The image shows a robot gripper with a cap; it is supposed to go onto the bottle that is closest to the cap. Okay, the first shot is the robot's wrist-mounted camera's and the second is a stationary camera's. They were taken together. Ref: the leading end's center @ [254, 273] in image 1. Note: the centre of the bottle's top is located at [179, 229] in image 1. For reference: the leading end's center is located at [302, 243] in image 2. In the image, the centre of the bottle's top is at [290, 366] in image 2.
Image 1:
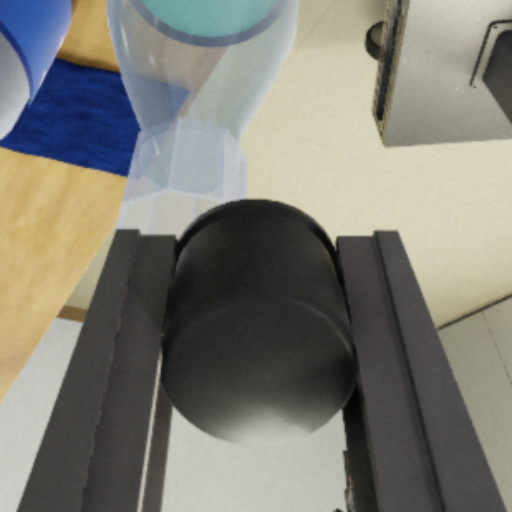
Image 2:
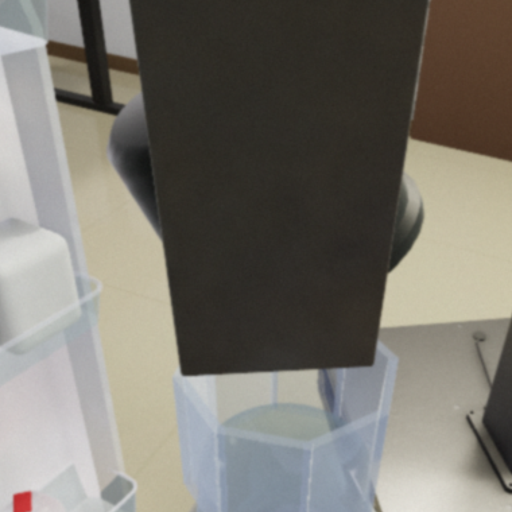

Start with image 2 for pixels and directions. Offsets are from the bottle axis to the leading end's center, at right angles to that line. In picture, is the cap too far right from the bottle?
Yes
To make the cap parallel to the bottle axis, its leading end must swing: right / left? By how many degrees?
25° left
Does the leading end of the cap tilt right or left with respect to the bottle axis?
right
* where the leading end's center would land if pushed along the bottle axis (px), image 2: [300, 295]
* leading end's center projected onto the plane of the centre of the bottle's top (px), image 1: [253, 235]
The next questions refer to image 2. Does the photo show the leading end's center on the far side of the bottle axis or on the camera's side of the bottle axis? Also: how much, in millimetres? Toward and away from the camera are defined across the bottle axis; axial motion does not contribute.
17.6 mm to the far side
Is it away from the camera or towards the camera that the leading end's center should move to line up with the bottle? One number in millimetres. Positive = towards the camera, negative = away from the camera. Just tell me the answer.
17.6
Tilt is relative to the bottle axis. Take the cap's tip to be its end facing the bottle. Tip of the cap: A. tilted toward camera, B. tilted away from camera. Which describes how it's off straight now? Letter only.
B
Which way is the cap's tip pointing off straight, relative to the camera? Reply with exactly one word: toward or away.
away
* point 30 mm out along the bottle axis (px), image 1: [163, 373]
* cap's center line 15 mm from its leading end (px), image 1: [256, 326]
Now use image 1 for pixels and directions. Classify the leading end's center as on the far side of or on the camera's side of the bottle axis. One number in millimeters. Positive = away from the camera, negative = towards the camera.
1.7
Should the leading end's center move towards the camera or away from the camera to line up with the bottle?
towards
